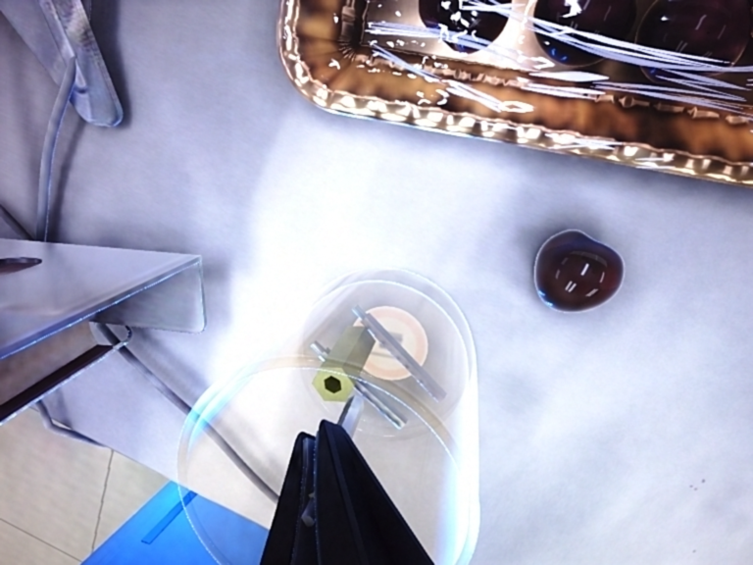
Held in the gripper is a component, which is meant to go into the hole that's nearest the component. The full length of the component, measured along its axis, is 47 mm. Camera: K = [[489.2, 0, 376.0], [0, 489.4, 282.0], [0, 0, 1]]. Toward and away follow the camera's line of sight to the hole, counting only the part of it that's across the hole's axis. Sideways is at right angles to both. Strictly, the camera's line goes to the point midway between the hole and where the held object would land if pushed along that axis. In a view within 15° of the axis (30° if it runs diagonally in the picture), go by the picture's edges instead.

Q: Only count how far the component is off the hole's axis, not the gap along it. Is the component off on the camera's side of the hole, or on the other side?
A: the camera's side

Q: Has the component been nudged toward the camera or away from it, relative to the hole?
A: Toward it

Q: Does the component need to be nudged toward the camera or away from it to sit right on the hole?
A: Away from it

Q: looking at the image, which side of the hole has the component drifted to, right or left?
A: right

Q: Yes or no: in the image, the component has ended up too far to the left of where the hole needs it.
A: No

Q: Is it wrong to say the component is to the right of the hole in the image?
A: No
